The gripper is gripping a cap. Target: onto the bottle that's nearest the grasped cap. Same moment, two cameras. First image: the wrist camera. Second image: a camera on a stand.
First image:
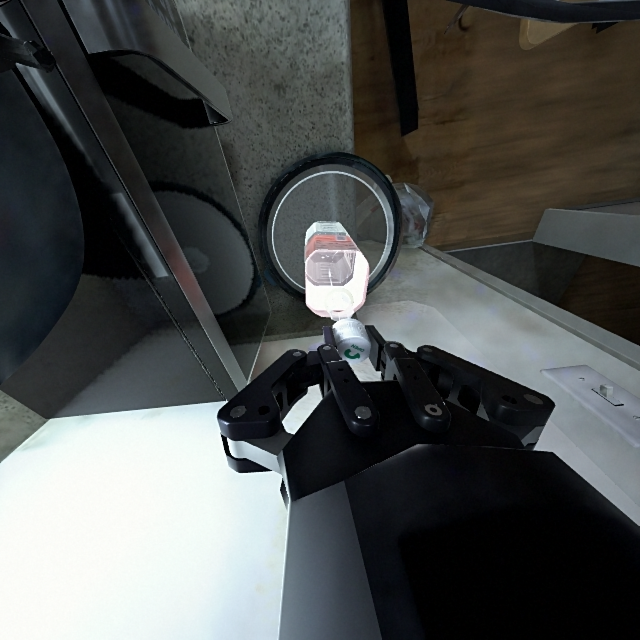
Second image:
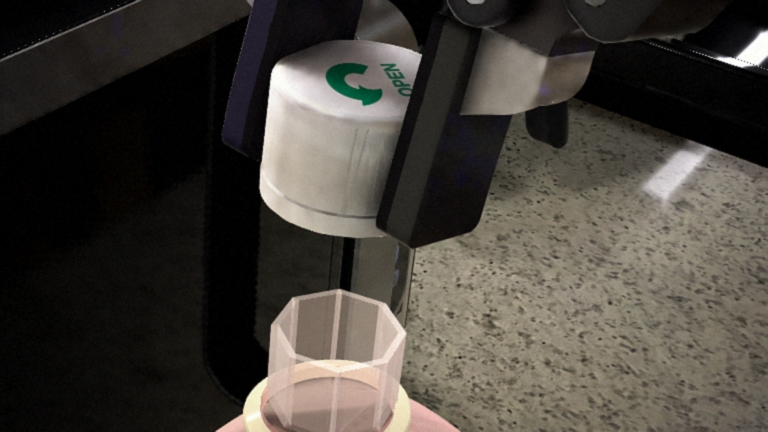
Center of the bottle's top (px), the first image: [341, 312]
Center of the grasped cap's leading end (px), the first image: [346, 333]
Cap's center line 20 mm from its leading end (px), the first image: [350, 349]
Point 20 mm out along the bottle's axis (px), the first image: [344, 323]
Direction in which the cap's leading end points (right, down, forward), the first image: [-0.05, -0.56, 0.83]
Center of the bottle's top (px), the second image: [339, 329]
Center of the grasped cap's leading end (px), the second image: [351, 191]
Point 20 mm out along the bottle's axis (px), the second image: [348, 241]
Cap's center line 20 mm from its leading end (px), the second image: [362, 91]
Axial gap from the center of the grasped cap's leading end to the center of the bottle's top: 31.8 mm
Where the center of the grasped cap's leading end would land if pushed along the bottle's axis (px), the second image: [336, 335]
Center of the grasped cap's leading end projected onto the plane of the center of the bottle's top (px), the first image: [342, 313]
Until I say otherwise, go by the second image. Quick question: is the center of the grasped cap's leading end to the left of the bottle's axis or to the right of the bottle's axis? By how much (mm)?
Left, 0.4 mm
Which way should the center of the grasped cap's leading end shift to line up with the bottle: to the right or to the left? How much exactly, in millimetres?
Right, 0.4 mm
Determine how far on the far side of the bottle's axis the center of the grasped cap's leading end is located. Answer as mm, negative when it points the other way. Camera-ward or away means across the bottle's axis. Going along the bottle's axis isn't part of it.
-2.1
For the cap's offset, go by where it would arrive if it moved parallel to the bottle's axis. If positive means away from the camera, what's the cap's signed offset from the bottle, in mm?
-2.1 mm
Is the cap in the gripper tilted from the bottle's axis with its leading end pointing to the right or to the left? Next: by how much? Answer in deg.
Left, 0.4°
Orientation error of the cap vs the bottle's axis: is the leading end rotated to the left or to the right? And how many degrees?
Left, 0.4°
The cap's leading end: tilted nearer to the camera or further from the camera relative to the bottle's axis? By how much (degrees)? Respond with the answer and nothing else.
Further, 1.3°
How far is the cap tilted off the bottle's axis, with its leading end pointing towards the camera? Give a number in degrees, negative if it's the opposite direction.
-1.3
